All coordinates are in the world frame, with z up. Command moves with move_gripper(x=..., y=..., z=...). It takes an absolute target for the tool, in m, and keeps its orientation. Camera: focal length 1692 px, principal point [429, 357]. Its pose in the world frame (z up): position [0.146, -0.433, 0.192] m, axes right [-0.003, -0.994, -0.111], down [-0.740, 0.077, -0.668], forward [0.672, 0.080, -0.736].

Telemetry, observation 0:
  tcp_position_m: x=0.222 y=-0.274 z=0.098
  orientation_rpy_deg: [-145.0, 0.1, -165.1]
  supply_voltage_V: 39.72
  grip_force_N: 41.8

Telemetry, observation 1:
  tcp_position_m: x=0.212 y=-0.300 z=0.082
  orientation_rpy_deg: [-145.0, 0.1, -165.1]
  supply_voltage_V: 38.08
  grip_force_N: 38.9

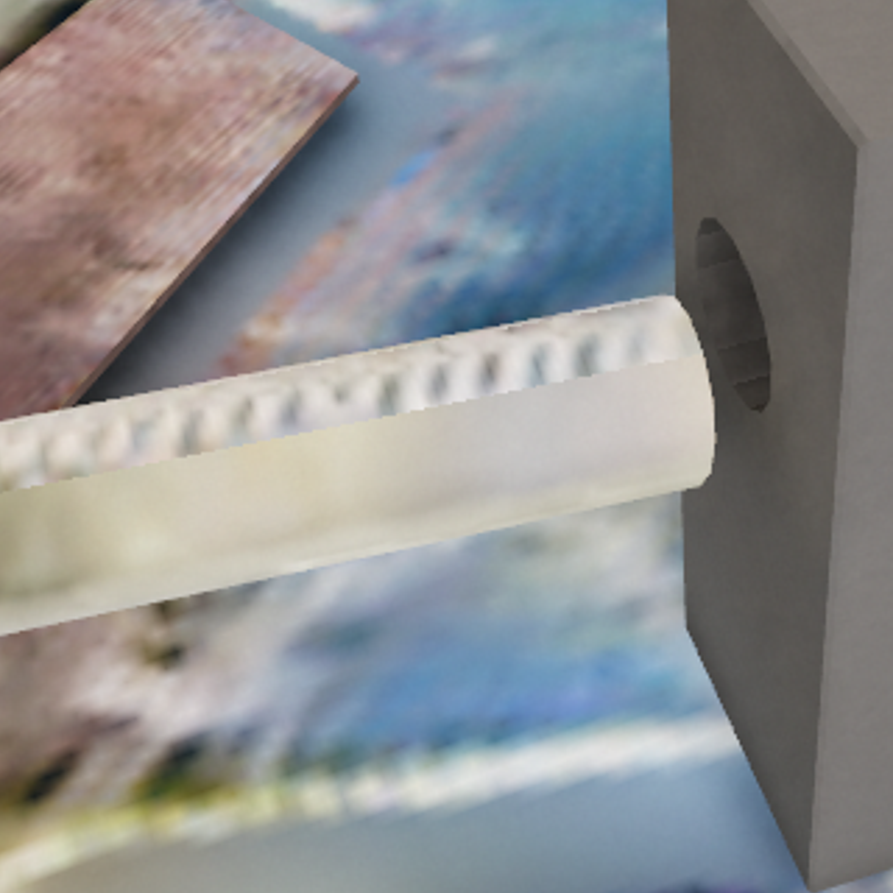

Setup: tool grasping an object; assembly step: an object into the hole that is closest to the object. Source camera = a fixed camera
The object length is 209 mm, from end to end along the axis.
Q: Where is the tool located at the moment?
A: x=0.212 y=-0.300 z=0.082
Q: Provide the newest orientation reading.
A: [-145.0, 0.1, -165.1]
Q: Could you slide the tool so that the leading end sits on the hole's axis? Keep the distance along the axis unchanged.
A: move_gripper(x=0.218, y=-0.299, z=0.084)
